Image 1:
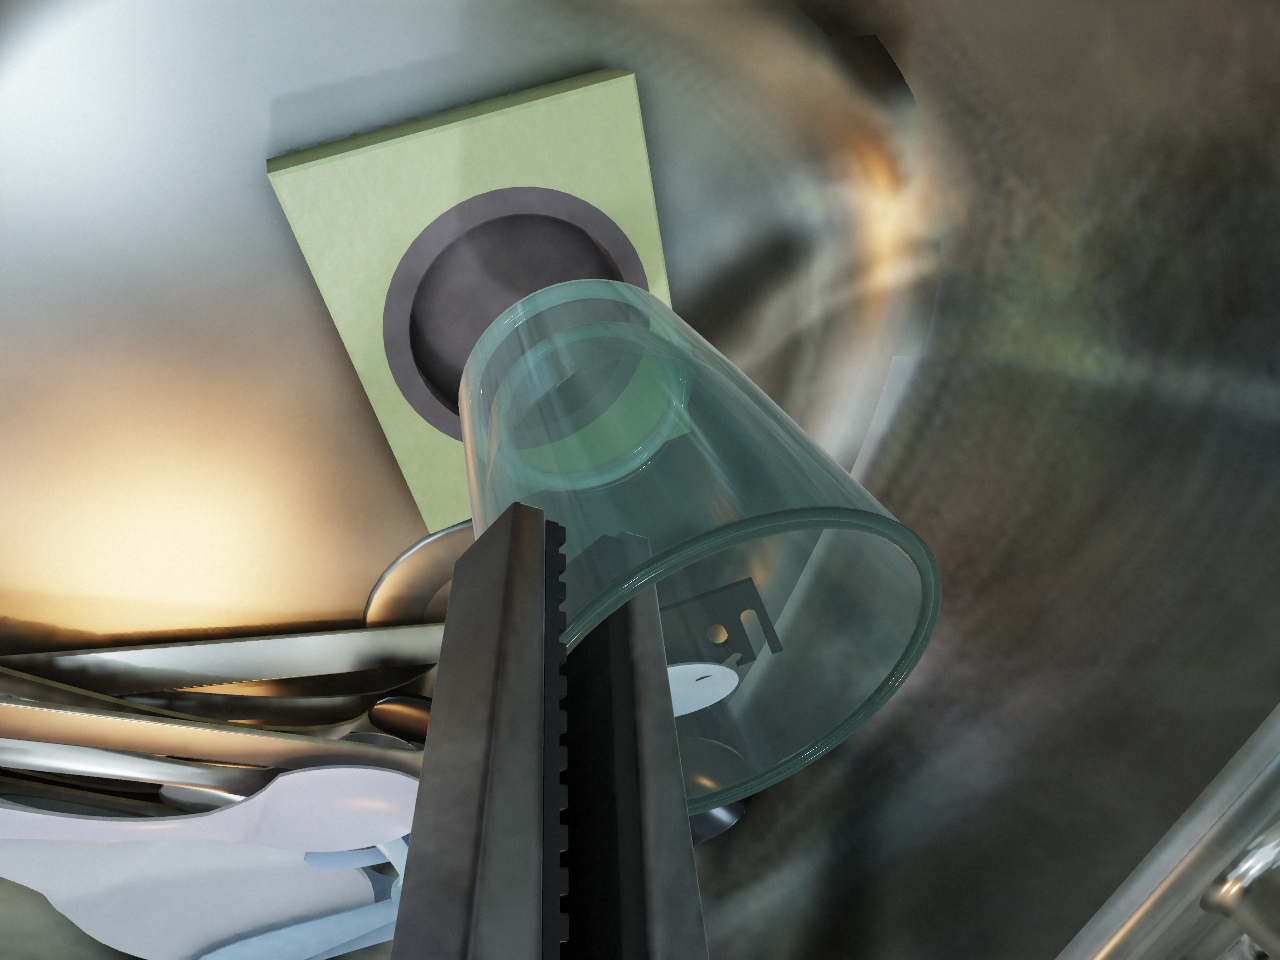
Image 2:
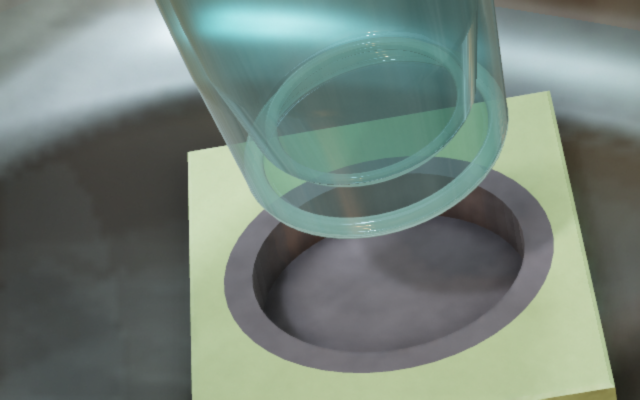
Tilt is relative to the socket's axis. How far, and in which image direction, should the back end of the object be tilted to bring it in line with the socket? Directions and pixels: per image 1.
3.4° to the right

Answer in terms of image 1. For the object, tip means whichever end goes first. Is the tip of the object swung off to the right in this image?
Yes.

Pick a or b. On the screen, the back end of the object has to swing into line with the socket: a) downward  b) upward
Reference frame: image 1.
b

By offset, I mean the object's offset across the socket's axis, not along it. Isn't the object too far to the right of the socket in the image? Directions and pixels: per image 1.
Yes

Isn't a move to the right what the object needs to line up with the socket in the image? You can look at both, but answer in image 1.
No

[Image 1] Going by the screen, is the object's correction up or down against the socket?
The correction is up on the screen.
